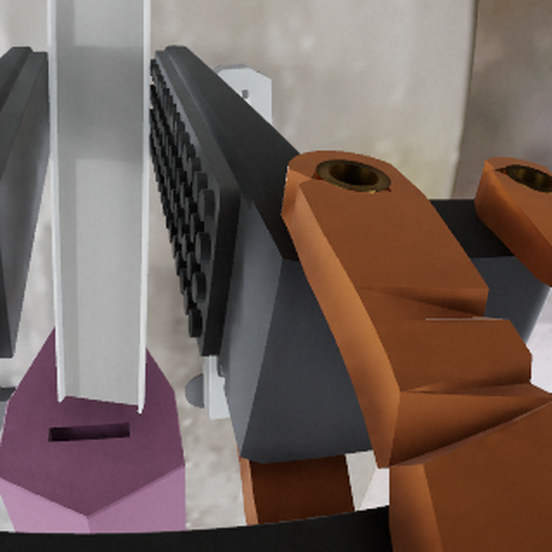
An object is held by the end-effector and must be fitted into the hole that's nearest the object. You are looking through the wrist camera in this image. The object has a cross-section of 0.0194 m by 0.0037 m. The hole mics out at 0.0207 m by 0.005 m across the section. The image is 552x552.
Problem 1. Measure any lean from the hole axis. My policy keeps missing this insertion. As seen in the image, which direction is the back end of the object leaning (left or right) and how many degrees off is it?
Right, 7.0 degrees
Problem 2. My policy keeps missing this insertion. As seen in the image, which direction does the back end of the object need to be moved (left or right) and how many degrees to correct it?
Left, 7.0 degrees
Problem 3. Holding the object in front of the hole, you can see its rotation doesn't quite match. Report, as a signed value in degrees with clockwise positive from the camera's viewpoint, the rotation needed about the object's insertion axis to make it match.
-13.6 degrees
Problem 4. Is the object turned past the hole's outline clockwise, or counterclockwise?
clockwise
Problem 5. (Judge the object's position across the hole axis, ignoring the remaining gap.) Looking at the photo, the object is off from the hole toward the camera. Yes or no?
Yes
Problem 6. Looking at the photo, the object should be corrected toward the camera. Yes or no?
No
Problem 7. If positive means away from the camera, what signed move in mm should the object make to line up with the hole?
+5.8 mm
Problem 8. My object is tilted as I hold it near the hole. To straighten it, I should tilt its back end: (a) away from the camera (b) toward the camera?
b
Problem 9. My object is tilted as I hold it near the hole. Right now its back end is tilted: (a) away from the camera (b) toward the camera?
a
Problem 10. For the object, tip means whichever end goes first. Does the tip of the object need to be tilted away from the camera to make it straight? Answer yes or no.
yes
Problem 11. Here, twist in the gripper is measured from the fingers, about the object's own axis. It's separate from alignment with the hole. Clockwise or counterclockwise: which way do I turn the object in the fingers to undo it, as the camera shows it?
counterclockwise
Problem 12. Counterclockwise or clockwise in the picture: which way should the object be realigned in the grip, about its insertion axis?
counterclockwise
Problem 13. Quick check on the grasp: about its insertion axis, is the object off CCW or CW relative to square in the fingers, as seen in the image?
CW
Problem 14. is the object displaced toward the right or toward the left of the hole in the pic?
toward the right
